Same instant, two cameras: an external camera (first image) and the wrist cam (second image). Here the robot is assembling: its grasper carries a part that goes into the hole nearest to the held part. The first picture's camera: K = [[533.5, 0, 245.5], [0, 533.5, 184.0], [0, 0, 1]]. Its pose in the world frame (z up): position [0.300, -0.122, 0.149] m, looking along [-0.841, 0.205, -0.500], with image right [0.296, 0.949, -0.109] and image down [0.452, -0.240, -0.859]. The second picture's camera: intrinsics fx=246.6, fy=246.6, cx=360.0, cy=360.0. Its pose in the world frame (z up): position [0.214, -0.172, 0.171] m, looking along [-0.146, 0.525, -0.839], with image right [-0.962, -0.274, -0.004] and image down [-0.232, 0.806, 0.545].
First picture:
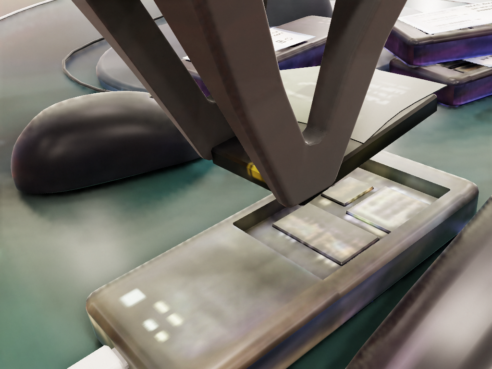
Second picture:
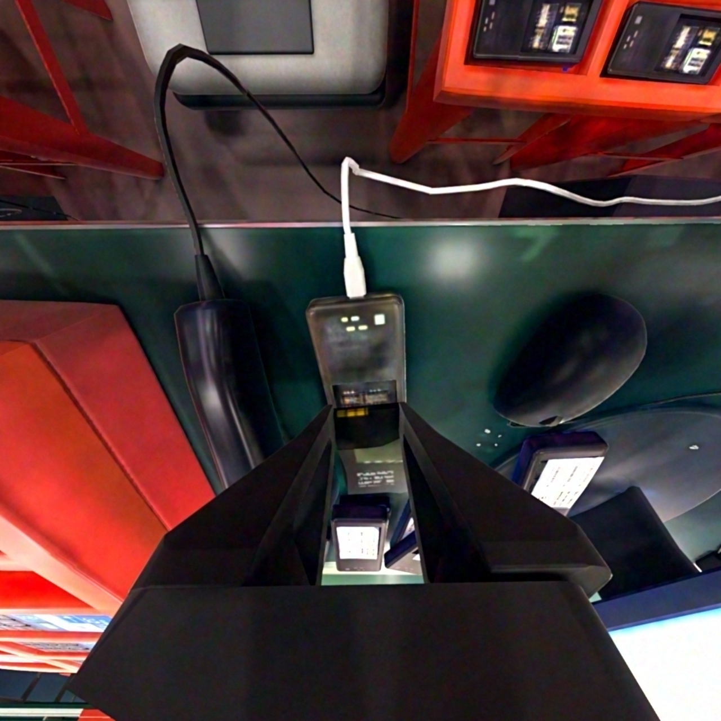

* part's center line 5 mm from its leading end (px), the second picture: (370, 452)
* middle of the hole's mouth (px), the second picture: (368, 417)
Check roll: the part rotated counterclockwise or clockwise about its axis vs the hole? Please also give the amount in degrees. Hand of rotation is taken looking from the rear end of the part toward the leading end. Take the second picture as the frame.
counterclockwise, 1 degree
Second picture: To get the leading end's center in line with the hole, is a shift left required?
yes
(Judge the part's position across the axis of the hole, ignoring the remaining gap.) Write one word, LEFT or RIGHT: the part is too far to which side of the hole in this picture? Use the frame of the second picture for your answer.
RIGHT
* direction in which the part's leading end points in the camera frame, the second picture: [0.01, -0.46, 0.89]
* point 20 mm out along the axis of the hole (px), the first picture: (341, 146)
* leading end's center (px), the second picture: (370, 444)
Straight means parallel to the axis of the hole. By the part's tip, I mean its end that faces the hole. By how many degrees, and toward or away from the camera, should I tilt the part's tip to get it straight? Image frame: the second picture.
5 degrees, toward the camera.
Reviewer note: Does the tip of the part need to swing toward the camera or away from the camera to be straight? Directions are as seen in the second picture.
The tip needs to swing 5° toward the camera.
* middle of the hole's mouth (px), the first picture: (342, 206)
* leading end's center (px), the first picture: (325, 138)
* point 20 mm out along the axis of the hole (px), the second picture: (369, 444)
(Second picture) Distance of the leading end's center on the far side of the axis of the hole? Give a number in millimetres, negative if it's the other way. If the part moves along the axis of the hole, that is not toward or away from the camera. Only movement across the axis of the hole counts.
-4.9
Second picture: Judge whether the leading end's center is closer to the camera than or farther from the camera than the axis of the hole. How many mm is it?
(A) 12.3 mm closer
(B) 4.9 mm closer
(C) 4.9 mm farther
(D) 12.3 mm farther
B
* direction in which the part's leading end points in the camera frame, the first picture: [0.18, 0.82, 0.54]
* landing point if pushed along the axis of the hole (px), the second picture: (369, 411)
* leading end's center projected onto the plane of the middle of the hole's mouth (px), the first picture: (328, 212)
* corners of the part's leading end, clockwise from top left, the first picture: (212, 164), (342, 87), (438, 111), (303, 209)
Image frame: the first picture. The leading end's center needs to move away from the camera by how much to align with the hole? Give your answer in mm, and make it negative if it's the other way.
2.8
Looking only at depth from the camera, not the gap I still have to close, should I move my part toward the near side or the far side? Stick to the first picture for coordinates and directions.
Toward the far side.
